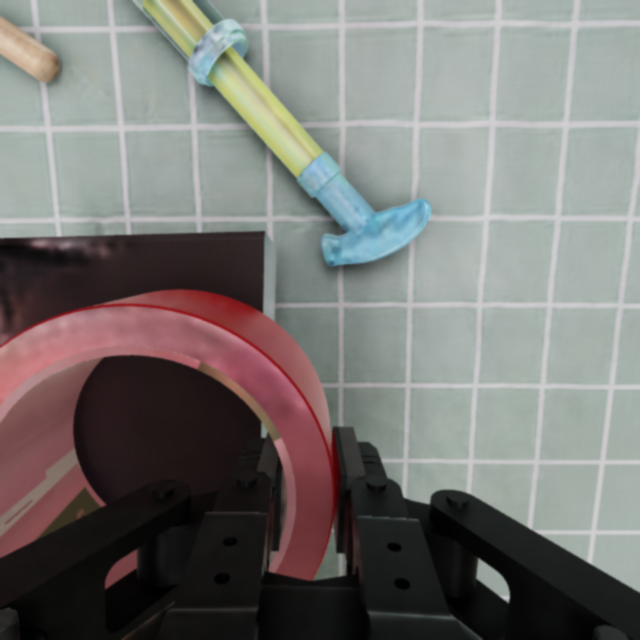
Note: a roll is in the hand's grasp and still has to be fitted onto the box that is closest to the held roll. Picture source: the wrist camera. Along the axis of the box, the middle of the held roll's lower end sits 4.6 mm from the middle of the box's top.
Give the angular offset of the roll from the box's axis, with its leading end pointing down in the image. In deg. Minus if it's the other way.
2

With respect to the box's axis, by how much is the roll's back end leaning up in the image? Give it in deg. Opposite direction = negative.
2

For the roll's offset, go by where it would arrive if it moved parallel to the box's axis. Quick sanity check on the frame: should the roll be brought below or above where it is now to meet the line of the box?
Above

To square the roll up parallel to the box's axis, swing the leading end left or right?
Right

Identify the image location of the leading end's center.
[185, 435]

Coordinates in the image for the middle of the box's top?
[128, 391]

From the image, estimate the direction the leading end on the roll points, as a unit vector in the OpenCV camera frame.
[-0.03, -0.16, 0.99]

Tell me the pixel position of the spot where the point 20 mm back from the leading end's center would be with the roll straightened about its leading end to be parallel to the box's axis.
[165, 463]

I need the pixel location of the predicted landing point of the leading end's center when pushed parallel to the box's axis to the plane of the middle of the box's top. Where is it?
[188, 429]
